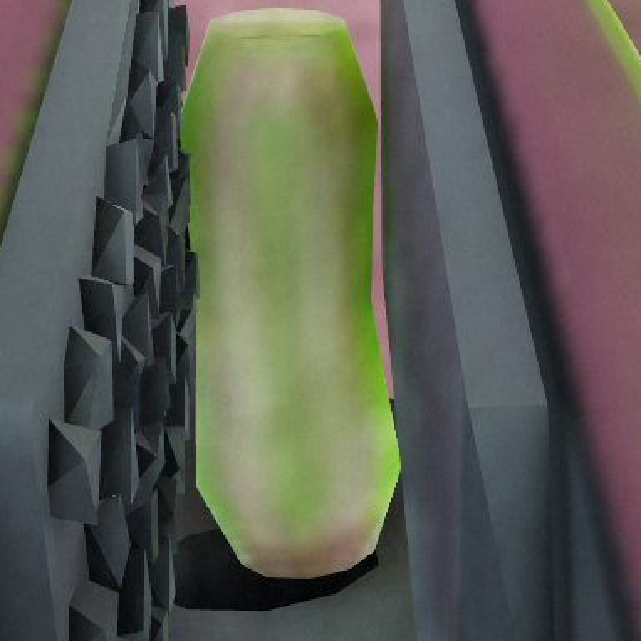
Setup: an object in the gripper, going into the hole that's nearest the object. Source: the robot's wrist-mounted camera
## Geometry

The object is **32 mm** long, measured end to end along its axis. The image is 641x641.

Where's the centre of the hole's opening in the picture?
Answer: [260, 563]
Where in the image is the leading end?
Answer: [307, 548]
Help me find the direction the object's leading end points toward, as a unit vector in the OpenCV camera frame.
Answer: [0.09, 0.91, 0.42]
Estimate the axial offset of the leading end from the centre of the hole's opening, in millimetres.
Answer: 1.1
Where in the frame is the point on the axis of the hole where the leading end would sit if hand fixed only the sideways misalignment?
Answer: [258, 549]
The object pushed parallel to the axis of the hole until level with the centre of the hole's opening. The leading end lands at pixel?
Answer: [309, 563]
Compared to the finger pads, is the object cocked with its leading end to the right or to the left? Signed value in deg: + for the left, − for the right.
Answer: -4
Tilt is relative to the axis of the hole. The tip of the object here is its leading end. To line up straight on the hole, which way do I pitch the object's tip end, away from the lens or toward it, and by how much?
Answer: Away from the lens, 6°
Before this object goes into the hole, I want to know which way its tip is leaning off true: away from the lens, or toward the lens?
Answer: Toward the lens
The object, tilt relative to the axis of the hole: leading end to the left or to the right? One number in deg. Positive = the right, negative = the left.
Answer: -1
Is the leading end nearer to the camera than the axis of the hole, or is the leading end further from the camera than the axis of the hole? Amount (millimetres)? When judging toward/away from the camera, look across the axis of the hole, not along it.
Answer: 0.6 mm nearer
